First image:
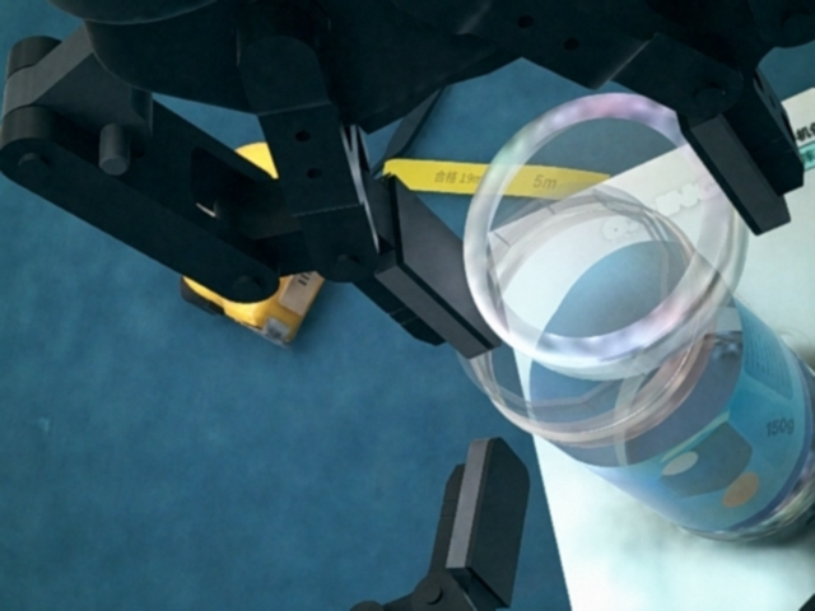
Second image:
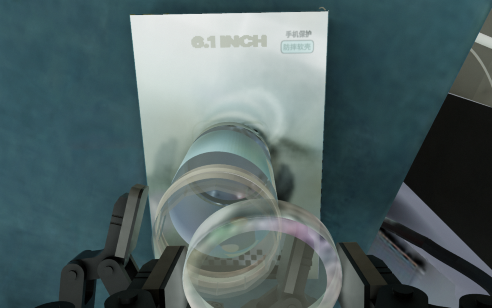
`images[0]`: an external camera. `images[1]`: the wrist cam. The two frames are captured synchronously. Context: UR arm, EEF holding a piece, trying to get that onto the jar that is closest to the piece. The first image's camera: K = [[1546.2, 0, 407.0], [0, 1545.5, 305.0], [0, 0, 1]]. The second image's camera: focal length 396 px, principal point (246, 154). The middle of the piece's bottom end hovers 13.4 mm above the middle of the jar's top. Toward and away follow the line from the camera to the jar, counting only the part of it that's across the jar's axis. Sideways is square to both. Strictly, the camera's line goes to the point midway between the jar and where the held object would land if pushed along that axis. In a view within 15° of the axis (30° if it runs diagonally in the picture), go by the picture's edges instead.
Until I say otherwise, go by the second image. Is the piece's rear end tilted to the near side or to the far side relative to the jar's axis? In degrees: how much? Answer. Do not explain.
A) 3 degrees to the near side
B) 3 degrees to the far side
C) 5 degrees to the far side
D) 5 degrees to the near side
C

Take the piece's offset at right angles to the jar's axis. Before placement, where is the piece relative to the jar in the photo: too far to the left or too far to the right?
It's too far to the right.

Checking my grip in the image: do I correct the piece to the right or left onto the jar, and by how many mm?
Left, 18 mm

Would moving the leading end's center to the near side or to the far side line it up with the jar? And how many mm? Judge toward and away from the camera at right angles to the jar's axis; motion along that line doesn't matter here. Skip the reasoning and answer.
0 mm

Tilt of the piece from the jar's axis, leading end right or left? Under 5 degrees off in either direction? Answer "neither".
neither
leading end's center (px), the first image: (611, 243)
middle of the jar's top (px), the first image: (558, 293)
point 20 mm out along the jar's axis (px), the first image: (515, 258)
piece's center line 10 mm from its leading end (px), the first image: (592, 227)
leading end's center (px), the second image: (261, 264)
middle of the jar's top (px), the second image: (215, 242)
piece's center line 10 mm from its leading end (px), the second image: (262, 283)
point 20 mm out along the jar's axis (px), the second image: (210, 271)
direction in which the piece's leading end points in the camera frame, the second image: [0.00, -0.39, 0.92]
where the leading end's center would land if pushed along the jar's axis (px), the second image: (260, 245)
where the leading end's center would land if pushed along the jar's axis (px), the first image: (638, 267)

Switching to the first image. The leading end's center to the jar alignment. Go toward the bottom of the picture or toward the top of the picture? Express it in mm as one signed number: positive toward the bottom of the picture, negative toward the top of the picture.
15

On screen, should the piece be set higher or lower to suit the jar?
lower
